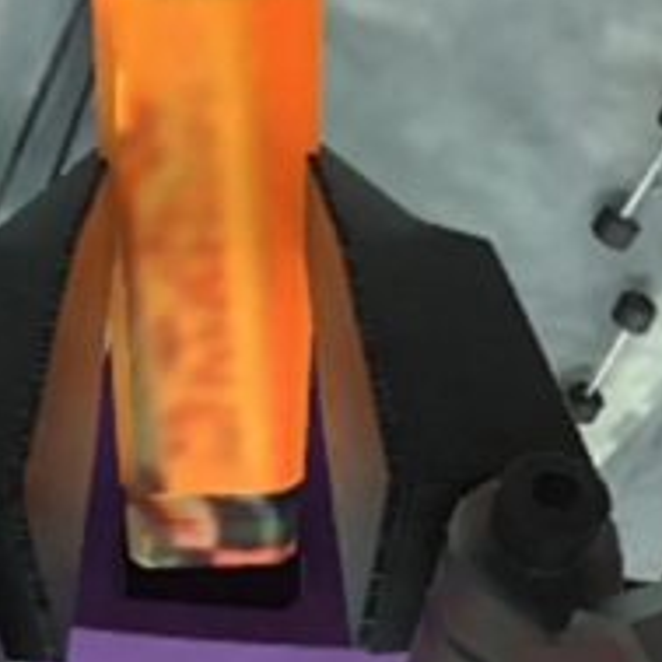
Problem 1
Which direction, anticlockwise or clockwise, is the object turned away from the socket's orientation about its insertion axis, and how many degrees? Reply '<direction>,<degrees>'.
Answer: anticlockwise,8
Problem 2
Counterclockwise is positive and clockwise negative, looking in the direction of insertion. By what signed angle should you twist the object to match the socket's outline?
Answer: -8°
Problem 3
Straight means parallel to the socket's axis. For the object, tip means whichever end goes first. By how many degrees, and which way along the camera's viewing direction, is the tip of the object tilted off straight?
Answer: 6° toward the camera
